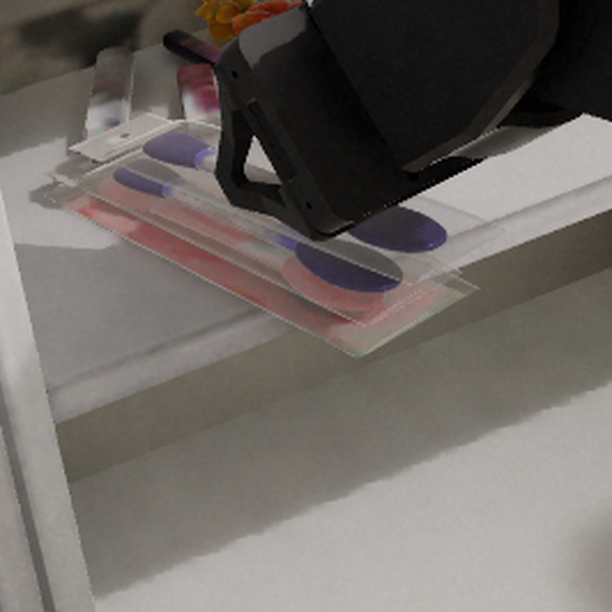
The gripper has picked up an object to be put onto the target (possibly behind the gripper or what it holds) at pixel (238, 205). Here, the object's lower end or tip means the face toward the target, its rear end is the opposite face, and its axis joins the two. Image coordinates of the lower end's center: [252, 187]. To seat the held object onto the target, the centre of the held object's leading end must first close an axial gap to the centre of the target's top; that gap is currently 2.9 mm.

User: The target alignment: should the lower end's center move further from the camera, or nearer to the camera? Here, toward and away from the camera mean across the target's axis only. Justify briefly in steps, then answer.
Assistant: Lower end at [252, 187], target at [238, 205]
Gap along the axis ≈ 2.9 mm
Pushed straight on, it lands at [253, 193]
Its miss has a component of 9.2 px further from the camera
Scale that way ≈ 1.19 px/mm
Offset = 9.2 / 1.19 = 7.7 mm
So: Nearer

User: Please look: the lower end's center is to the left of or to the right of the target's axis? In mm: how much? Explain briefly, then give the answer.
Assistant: Lower end at [252, 187], target at [238, 205]
Gap along the axis ≈ 2.9 mm
Pushed straight on, it lands at [253, 193]
Its miss has a component of 17.1 px to the right
Scale that way ≈ 2.66 px/mm
Offset = 17.1 / 2.66 = 6.4 mm
So: Right, 6.4 mm

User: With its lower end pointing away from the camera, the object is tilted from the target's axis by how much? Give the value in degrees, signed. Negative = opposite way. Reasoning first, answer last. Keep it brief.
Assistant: If it were straight, the object would be seen about 64° from end-on
It's seen about 64° from end-on
Its rear end leans 64 - 64 = 0°
So: 0
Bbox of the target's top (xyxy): [111, 152, 390, 270]
